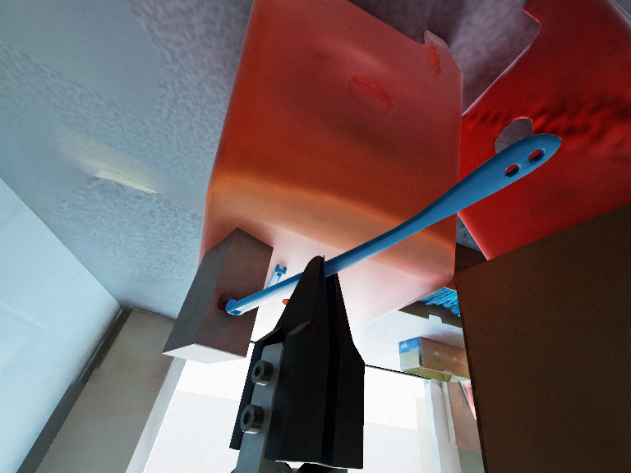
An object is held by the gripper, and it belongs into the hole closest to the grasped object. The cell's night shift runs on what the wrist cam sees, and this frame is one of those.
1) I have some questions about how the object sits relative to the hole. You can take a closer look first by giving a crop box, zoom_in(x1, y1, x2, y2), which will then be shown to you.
zoom_in(170, 270, 270, 370)
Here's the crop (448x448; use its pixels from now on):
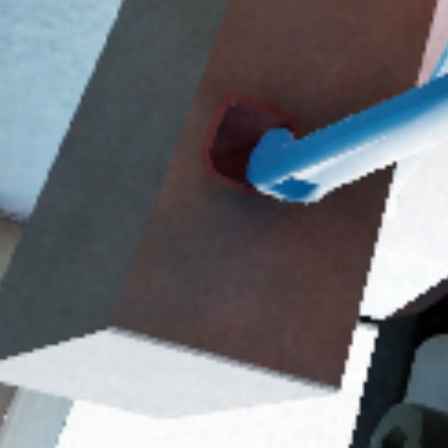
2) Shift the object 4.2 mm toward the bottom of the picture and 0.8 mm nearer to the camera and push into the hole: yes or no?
No. That move goes the wrong way. Swing the object's rear end 3° toward the bottom of the picture and 6° nearer to the camera, pivoting on its leading end. Shift the object 4.2 mm toward the top of the picture and 0.8 mm nearer to the camera. Then guide it straight in.
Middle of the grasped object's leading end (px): (275,175)
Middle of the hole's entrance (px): (252,146)
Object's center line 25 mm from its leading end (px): (401,108)
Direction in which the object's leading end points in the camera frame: [-0.72, 0.44, 0.54]
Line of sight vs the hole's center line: 27°
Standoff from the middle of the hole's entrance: 1.3 mm
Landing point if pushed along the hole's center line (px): (270,177)
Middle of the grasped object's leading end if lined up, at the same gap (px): (257,144)
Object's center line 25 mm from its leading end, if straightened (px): (386,128)
